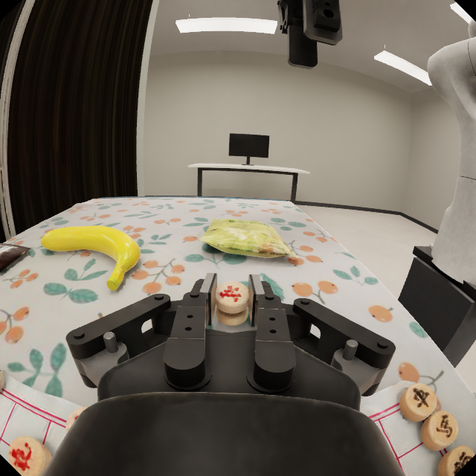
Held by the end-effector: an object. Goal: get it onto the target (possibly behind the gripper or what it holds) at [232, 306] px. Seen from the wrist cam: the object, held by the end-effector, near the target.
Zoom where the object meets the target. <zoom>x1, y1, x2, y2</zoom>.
<zoom>180, 250, 280, 350</zoom>
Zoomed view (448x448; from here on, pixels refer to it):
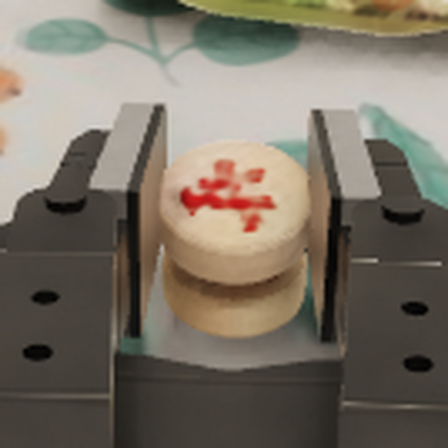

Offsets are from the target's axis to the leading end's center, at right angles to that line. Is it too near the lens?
Yes

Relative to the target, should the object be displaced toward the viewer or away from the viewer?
Away from the viewer

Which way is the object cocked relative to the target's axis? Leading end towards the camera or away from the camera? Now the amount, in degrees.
away, 10°

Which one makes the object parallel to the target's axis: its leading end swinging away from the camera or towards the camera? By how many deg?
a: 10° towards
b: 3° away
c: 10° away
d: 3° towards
a

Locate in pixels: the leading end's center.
(234, 230)

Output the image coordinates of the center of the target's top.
(235, 252)

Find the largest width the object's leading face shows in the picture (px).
153 px

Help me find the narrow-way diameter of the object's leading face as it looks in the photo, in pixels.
111 px

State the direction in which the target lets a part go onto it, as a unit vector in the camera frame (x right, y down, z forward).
[-0.05, 0.93, 0.36]

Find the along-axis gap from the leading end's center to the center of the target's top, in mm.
8.8 mm

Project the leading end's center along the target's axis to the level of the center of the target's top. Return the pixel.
(233, 271)
